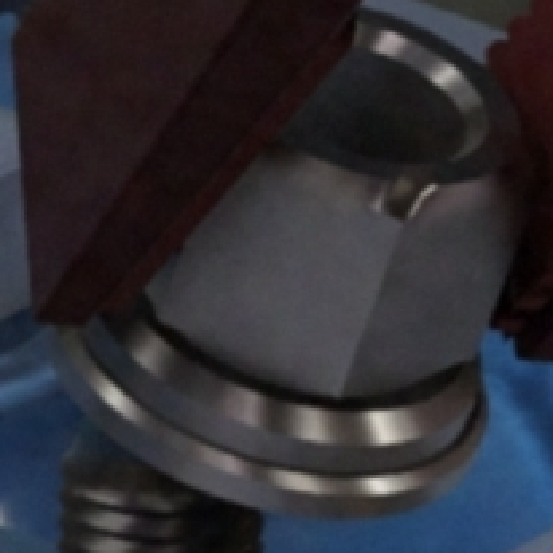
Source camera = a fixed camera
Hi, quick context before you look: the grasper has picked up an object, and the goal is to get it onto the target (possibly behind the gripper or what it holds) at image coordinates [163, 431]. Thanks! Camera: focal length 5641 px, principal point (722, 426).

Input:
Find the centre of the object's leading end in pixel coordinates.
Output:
(263, 378)

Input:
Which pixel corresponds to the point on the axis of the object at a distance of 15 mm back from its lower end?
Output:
(324, 207)

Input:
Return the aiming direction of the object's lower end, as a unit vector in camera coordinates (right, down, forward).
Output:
[-0.32, 0.79, 0.52]

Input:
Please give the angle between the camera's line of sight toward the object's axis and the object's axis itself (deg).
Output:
57

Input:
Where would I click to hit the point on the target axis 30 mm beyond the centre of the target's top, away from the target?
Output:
(172, 34)

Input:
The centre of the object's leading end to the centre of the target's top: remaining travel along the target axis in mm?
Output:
5.6 mm

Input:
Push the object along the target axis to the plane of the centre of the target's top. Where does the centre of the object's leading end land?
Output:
(261, 451)

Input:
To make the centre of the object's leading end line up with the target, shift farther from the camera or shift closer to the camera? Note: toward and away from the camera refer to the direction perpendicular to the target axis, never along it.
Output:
farther

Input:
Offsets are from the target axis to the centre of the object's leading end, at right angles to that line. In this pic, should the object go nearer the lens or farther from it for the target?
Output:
Farther

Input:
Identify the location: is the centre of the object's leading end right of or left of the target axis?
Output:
right

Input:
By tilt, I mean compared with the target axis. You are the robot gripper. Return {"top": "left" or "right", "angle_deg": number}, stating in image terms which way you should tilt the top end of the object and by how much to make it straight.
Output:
{"top": "left", "angle_deg": 15}

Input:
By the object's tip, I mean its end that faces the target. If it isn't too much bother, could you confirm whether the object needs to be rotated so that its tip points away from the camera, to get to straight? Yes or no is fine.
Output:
No
